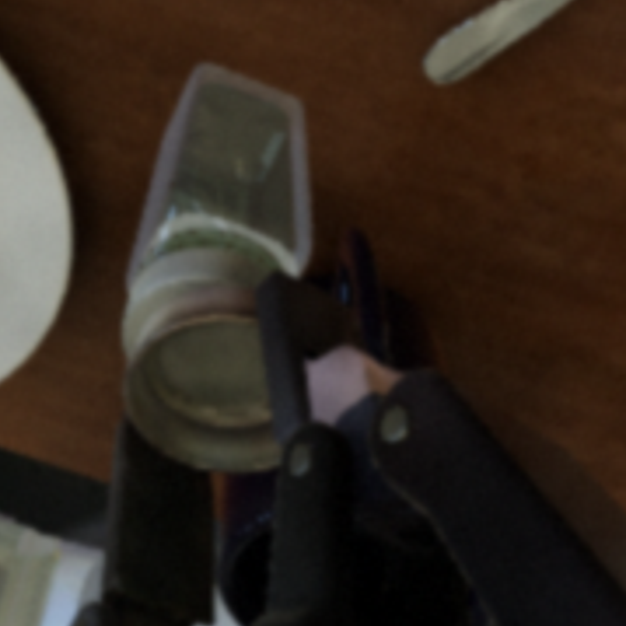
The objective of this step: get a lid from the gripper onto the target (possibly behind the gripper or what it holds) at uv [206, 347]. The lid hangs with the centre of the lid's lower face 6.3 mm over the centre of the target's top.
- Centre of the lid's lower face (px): [228, 357]
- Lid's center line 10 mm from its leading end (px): [228, 394]
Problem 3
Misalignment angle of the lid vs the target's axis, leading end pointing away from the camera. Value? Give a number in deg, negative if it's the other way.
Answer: +2.3
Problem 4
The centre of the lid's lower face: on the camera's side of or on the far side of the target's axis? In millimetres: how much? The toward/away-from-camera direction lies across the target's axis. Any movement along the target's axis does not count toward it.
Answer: Camera's side, 4.4 mm
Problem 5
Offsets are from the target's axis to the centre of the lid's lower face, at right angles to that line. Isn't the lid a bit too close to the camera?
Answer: Yes
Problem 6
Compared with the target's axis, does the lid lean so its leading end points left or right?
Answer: Left
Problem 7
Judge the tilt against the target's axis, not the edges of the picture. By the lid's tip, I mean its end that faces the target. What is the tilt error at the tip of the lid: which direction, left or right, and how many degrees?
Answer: Left, 3.3°
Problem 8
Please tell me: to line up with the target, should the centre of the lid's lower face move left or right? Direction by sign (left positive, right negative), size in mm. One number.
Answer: +5.0
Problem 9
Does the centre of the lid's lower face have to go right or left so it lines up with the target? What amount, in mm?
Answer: Left, 5.0 mm
